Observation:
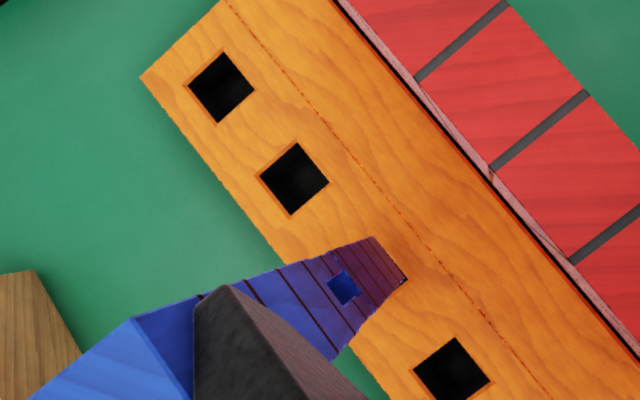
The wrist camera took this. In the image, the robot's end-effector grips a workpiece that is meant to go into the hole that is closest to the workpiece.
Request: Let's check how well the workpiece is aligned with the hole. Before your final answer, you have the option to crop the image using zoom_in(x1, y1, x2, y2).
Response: zoom_in(300, 160, 480, 340)
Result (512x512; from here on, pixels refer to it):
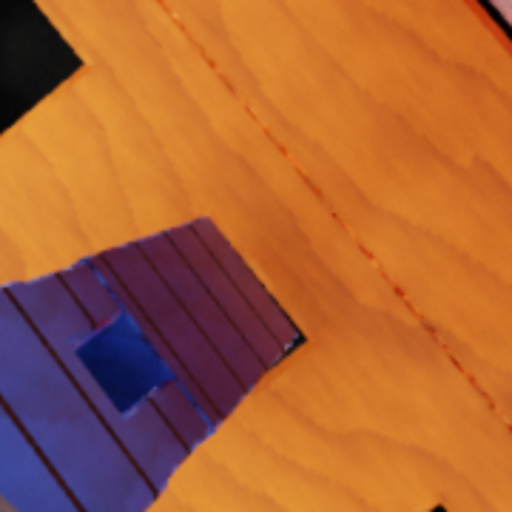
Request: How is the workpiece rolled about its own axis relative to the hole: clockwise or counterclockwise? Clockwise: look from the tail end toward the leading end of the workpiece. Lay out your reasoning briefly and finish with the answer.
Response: Across its leading end, its midline runs from (149, 259) to (240, 380)
Matched to the hole, that would run from (147, 260) to (241, 378)
So it's rolled about 2° clockwise
=> Clockwise
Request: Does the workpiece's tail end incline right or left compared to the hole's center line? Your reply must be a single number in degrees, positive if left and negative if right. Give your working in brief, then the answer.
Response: Leading end at (194, 319)
50 mm back along its center line: (95, 386)
If it were straight, that would be at (75, 398)
The difference has a component of 19.5 px right
At about 14.05 px/mm, that's 19.5 / 14.05 = 1.4 mm
Its tail end leans asin(1.4 / 50) = 2° that way, so its leading end points left
=> -2
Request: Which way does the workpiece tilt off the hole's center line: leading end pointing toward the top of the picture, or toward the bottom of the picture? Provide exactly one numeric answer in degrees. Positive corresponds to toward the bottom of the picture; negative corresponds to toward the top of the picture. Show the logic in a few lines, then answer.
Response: Leading end at (194, 319)
50 mm back along its center line: (95, 386)
If it were straight, that would be at (75, 398)
The difference has a component of 12.0 px toward the top of the picture
At about 14.36 px/mm, that's 12.0 / 14.36 = 0.8 mm
Its tail end leans asin(0.8 / 50) = 1° that way, so its leading end points toward the bottom of the picture
=> 1
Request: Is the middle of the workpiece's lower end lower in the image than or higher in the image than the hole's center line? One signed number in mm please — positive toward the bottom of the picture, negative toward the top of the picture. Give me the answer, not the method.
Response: -2.7
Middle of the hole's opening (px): (199, 327)
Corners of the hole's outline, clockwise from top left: (87, 314), (210, 213), (313, 341), (188, 441)
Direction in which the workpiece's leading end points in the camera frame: [0.20, 0.00, 0.98]
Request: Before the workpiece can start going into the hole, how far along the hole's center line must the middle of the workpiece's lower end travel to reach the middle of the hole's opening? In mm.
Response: Can't tell exactly when looking along the axis: roughly 1 to 23 mm. A side view would settle it.
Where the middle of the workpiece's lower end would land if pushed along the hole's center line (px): (220, 302)
